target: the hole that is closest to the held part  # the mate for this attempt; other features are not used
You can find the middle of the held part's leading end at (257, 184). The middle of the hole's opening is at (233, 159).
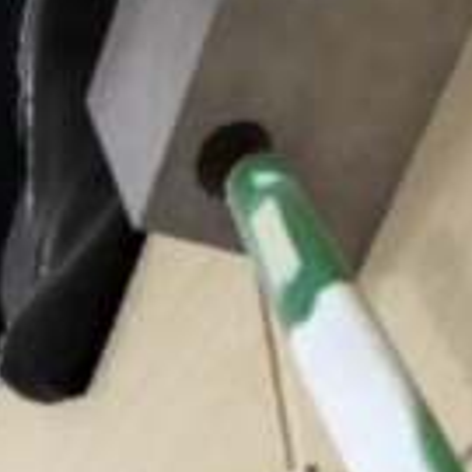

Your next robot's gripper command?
Move the held part 2 mm left and 2 mm toward the camera. Then push it straight in.

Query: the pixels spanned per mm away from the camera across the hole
6.1

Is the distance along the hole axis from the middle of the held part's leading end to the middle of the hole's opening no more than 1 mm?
no

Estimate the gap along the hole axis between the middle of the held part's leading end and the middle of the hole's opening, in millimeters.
6

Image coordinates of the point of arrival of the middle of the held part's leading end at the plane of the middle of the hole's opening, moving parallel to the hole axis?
(247, 164)

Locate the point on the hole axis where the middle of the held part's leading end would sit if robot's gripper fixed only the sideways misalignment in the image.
(243, 179)
